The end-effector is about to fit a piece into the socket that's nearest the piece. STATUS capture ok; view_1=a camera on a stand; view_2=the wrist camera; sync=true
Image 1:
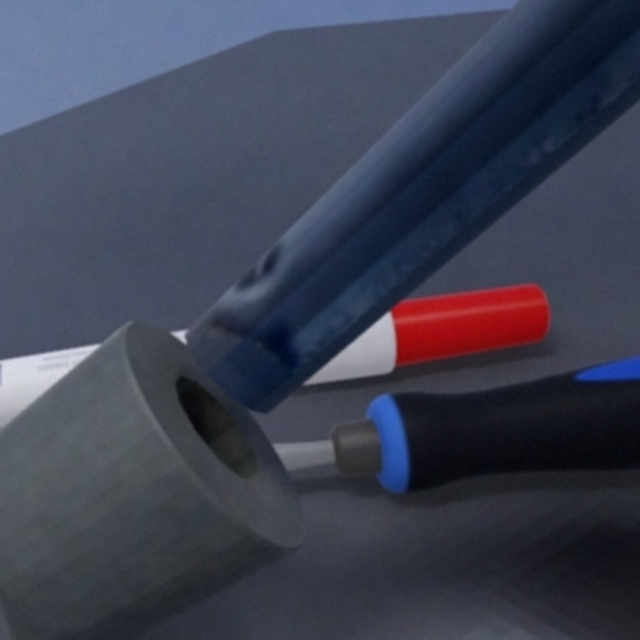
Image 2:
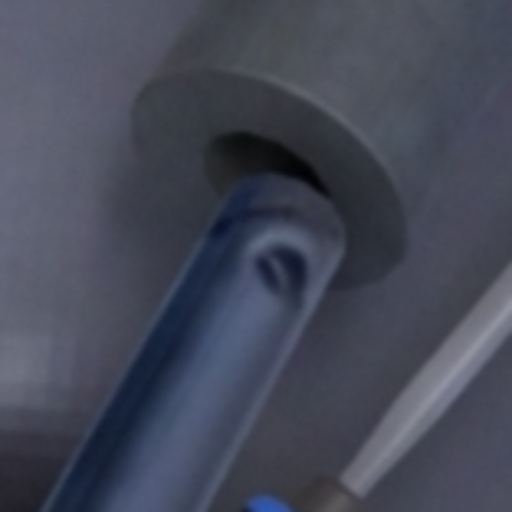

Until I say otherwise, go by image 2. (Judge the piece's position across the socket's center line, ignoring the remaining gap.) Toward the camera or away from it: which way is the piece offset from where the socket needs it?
Toward

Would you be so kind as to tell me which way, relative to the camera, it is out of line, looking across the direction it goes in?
Toward the camera

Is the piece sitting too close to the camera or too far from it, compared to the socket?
Too close

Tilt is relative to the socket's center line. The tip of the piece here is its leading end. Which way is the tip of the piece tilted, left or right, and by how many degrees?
Left, 2 degrees

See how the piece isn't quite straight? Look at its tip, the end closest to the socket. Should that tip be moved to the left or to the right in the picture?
Right

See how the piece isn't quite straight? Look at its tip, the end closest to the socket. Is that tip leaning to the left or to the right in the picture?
Left

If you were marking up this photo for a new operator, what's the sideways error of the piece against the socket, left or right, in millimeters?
Right, 4.0 mm

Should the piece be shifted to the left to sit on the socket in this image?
Yes

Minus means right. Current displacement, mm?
-4.0 mm

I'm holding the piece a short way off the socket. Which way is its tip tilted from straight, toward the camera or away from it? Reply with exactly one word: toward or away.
away

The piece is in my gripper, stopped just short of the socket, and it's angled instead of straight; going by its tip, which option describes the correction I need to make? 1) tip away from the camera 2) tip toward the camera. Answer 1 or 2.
2

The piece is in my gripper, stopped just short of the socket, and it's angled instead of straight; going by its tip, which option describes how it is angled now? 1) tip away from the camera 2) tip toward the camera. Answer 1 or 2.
1
